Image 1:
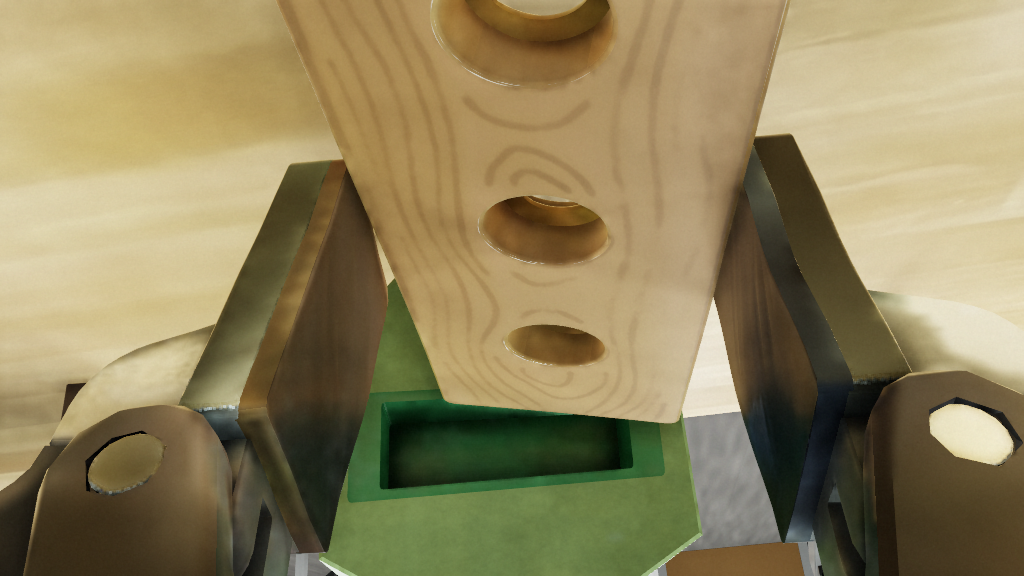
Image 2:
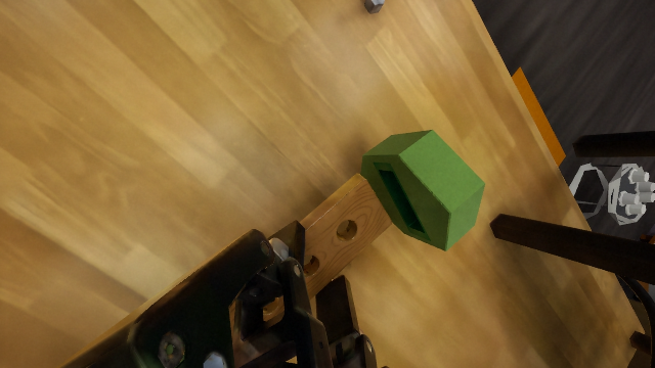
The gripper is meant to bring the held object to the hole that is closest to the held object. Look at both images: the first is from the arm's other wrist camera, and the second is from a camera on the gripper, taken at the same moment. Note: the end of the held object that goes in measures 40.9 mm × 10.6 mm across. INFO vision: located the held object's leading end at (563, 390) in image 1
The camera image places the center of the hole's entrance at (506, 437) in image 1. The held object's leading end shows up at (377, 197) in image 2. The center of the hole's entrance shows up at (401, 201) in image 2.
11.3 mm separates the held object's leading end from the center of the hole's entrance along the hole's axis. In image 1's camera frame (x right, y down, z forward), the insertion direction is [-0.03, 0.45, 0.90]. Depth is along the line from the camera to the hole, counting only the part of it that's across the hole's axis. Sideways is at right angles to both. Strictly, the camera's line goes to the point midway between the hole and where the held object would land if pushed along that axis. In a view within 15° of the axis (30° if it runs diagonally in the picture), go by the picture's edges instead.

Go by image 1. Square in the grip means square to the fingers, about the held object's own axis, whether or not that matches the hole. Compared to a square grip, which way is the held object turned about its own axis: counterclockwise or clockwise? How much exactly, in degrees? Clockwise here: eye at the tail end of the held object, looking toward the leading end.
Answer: 9° clockwise

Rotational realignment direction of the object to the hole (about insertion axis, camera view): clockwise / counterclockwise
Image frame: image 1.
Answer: counterclockwise

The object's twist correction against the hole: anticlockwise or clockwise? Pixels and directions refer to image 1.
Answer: The twist correction is anticlockwise.

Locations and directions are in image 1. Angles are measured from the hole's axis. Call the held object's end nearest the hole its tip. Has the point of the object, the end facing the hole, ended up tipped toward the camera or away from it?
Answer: Toward the camera

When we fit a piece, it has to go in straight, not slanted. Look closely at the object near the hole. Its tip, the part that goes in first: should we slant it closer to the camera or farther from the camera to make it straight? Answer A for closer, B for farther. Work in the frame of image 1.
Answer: B

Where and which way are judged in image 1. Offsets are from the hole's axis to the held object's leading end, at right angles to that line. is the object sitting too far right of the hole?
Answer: yes

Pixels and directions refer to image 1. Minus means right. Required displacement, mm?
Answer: 8.8 mm

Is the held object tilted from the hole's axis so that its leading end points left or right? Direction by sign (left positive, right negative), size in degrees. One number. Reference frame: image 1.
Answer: -7

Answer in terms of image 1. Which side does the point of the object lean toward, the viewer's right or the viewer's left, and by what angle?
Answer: The viewer's right, 7°

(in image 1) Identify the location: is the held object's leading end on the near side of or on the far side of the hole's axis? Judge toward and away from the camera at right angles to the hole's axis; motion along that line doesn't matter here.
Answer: Far side

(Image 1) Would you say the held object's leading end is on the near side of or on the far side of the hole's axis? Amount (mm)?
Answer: 7.0 mm to the far side
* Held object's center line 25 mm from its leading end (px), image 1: (558, 327)
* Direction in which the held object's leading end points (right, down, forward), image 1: [0.09, 0.49, 0.87]
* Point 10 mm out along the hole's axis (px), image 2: (390, 210)
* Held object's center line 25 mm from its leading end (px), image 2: (347, 223)
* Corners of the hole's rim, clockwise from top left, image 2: (378, 169), (393, 171), (425, 233), (408, 227)
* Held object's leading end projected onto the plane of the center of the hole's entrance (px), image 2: (390, 187)
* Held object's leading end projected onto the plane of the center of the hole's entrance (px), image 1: (558, 410)

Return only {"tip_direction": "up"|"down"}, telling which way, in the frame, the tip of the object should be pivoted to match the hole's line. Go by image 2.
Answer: {"tip_direction": "down"}

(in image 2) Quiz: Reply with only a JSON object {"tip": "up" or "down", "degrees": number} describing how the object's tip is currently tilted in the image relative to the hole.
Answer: {"tip": "up", "degrees": 4}
